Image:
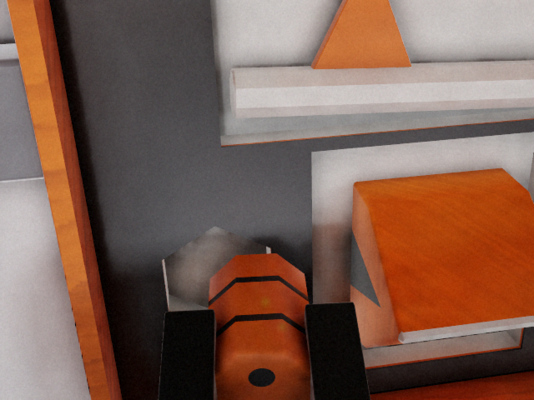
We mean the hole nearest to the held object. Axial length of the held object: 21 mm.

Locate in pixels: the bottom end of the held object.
[257, 288]

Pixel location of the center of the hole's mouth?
[219, 281]

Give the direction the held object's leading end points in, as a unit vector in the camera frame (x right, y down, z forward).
[-0.04, -0.53, 0.85]

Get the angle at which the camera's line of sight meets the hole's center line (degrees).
32°

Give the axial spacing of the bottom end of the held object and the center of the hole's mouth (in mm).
4 mm

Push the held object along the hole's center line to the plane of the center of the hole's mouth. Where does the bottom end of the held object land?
[254, 275]

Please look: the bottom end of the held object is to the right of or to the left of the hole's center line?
Right

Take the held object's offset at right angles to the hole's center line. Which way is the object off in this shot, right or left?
It's off to the right.

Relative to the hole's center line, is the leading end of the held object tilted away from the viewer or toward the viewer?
Toward

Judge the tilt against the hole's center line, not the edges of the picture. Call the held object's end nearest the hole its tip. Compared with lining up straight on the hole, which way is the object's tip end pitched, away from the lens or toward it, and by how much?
Toward the lens, 7°

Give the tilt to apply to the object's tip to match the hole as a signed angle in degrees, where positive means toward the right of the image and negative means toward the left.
-8°

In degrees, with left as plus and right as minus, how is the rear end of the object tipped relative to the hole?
+8°
